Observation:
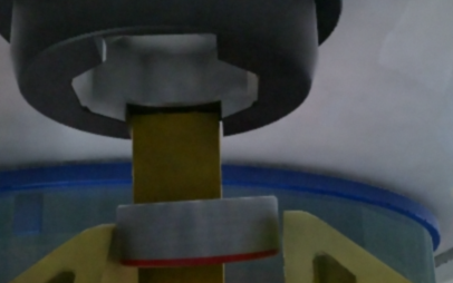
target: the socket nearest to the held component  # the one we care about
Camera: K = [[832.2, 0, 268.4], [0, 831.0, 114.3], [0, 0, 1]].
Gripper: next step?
Tilt the held component's back end 3 degrees to the left and 16 degrees toward the viewer, pivoting on its leading end. Shift the held component 4 mm to the left and 3 mm toward the viewer. Then guide it straight in.
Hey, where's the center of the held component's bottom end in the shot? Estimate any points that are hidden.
(197, 200)
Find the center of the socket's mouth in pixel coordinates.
(166, 88)
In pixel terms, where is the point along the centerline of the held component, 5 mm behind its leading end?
(199, 237)
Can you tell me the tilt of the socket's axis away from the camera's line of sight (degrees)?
67
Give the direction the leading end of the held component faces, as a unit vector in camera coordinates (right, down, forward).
[-0.06, -0.99, 0.09]
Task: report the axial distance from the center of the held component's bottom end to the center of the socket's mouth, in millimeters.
16
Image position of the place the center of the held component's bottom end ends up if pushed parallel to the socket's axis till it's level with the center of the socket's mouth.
(195, 95)
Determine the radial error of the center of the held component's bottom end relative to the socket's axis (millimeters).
5
